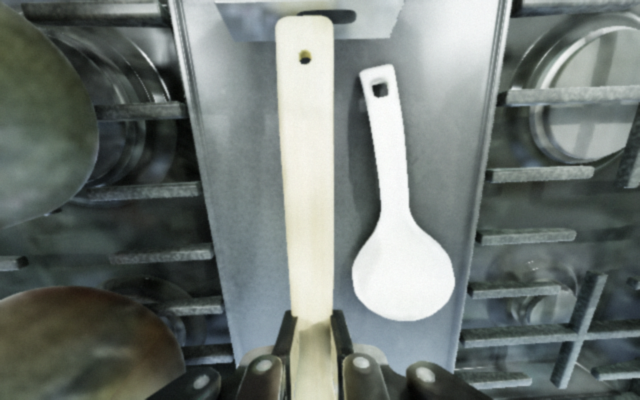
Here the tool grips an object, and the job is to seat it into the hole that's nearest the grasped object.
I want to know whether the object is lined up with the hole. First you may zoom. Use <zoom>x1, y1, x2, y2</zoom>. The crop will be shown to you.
<zoom>150, 0, 440, 290</zoom>
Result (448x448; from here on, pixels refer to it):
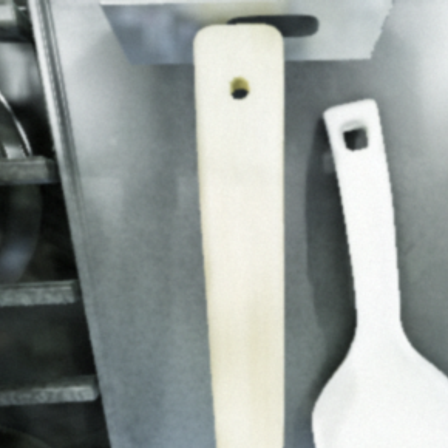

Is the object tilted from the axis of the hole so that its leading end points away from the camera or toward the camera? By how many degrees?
Toward, 6°

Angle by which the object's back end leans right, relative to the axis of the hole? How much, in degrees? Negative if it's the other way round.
0

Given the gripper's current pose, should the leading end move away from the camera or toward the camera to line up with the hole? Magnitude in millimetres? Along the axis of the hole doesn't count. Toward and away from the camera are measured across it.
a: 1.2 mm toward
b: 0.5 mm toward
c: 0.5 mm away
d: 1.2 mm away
d

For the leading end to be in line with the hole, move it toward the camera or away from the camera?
Away
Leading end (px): (238, 31)
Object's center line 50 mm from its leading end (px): (244, 204)
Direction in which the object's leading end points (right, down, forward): [-0.03, -1.00, -0.06]
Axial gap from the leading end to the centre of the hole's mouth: 2.0 mm
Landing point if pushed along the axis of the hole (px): (237, 24)
